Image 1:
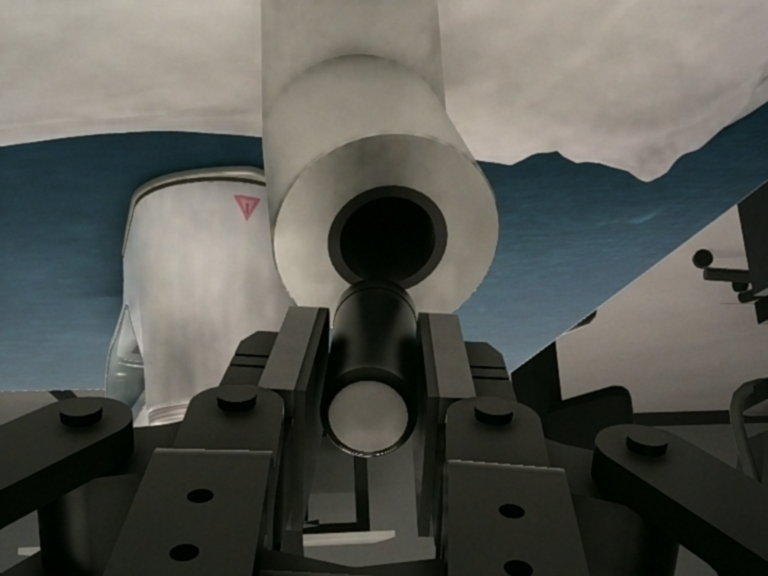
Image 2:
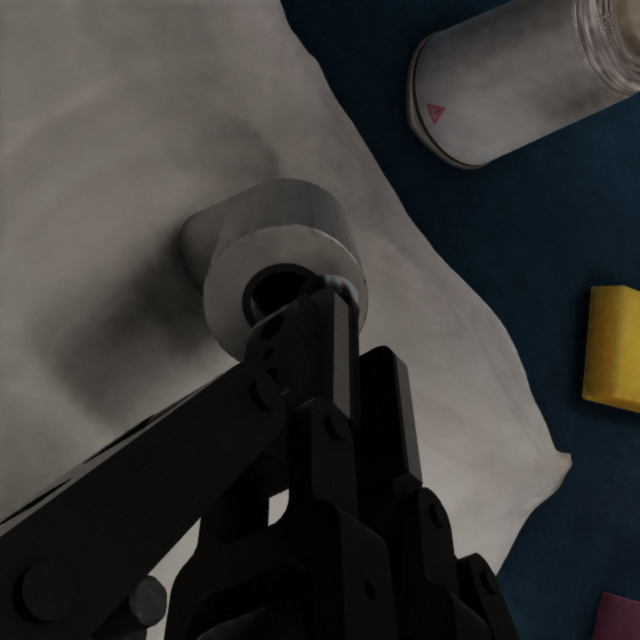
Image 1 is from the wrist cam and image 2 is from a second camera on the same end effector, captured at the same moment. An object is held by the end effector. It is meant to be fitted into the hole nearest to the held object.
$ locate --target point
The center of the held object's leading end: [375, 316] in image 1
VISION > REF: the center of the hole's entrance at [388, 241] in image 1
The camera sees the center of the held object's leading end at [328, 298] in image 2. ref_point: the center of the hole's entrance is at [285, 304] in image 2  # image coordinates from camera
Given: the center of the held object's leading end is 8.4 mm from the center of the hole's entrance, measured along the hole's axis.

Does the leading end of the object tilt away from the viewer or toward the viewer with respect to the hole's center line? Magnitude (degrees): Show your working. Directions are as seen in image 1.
Leading end at [375, 316]
30 mm back along its center line: [371, 377]
If it were straight, that would be at [401, 410]
The difference has a component of 35.9 px toward the viewer
At about 4.77 px/mm, that's 35.9 / 4.77 = 7.5 mm
Its tail end leans asin(7.5 / 30) = 14° that way, so its leading end points away from the viewer
Final answer: away, 14 degrees
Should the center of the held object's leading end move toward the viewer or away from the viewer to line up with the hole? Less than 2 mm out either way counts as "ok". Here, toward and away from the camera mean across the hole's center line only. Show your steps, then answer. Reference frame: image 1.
Image 1: leading end at [375, 316], hole at [388, 241]
Image 2: leading end at [328, 298], hole at [285, 304]
Let g be the gap along the axis, d the offset away from image 1's camera, and s the offset to the right in image 1
s ≈ -6.5 mm
In image 1 it looks 13.1 mm out along the axis: 0.48 g + 0.88 d + 0.03 s = 13.1
In image 2 it looks -1.9 mm out along the axis: 0.41 g - 0.79 d - 0.47 s = -1.9
Solving: g = 8.3 mm, d = 10.6 mm
Final answer: toward
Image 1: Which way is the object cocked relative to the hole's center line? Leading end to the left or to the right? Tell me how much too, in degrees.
right, 6 degrees
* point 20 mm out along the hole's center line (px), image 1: [405, 292]
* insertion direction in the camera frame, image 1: [-0.15, -0.50, 0.85]
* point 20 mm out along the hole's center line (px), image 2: [284, 336]
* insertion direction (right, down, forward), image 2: [-0.03, -0.43, 0.90]
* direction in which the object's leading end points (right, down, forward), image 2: [0.02, -0.65, 0.76]
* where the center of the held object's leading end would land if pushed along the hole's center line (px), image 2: [326, 286]
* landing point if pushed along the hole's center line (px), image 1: [369, 294]
